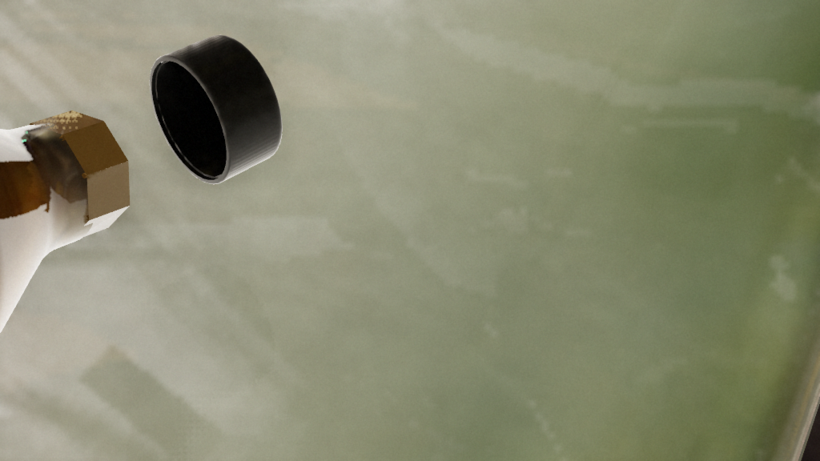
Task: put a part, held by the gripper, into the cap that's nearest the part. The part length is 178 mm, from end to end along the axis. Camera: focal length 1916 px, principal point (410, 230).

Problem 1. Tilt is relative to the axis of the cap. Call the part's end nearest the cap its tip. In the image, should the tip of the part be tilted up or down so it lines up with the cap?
up

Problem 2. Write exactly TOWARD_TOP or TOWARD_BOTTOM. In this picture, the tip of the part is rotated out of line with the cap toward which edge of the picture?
TOWARD_BOTTOM

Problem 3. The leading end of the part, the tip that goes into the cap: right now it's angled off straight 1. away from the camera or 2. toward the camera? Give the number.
1

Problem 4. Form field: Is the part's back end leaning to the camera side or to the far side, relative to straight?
The back end leans 16.2° to the camera side.

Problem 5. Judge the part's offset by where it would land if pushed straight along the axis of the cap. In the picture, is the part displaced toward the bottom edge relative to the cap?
Yes
